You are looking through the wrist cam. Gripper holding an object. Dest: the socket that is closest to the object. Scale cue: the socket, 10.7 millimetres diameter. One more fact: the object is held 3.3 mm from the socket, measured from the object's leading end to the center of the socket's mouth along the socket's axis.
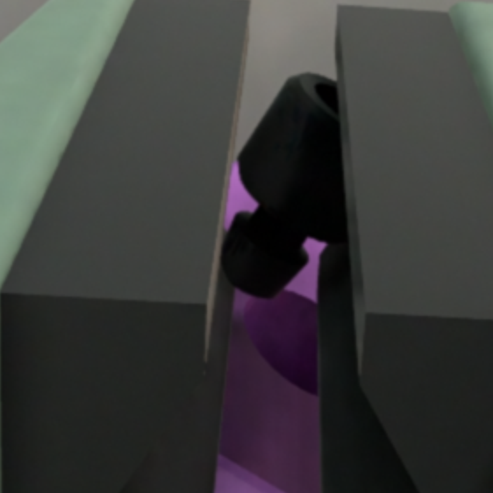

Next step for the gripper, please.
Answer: Swing the object's tail end 3.9° right and 9.2° closer to the camera, pivoting on its leading end. Shift the object 6.2 mm right and 3.9 mm farther from the camera. Then slide it straight in.
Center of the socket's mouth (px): [307, 343]
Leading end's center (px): [243, 280]
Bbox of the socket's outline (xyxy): [243, 288, 369, 401]
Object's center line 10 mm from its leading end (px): [321, 163]
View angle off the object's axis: 67.6°
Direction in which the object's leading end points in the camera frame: [-0.54, 0.78, 0.30]
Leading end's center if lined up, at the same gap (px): [332, 312]
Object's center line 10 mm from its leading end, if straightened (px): [323, 176]
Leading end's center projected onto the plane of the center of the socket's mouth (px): [219, 311]
